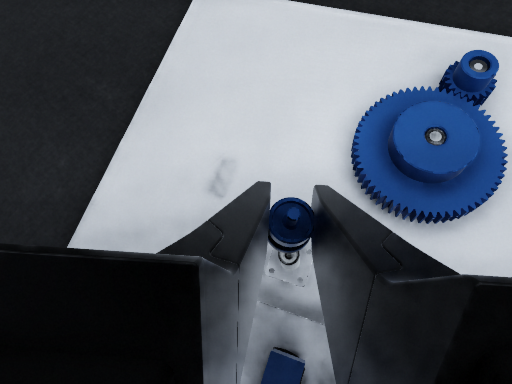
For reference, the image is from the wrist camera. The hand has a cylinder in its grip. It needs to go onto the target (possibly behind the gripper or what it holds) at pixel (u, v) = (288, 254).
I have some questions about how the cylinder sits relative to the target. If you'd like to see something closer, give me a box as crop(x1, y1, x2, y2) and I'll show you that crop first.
crop(250, 190, 350, 290)
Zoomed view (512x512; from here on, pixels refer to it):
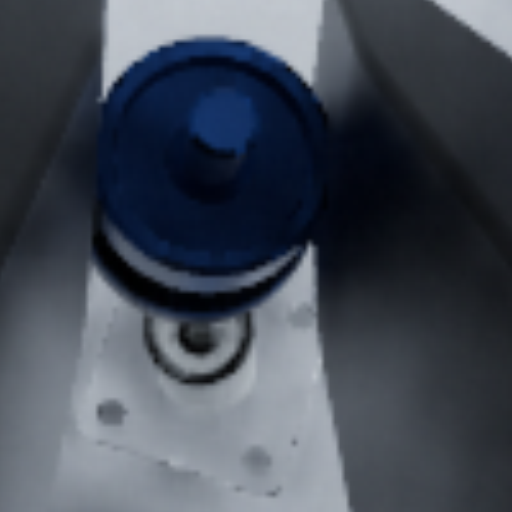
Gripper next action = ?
Tilt the cylinder's top 6° to the left and 3° toward the top of the picture, pivoting on its lower end. Shift the cylinder 1.0 mm to the left and 1.6 mm toward the bottom of the picture. Then guide it straight on.
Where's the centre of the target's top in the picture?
(198, 327)
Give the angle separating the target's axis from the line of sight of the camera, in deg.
11°
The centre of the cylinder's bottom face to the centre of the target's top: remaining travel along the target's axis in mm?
Unclear when looking along the axis: about 20 to 36 mm. A look from the side would settle it.
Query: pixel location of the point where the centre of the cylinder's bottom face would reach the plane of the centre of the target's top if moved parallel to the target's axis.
(211, 306)
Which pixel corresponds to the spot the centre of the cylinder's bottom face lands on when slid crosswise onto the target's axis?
(177, 233)
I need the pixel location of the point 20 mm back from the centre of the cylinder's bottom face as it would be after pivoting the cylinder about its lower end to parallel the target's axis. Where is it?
(176, 109)
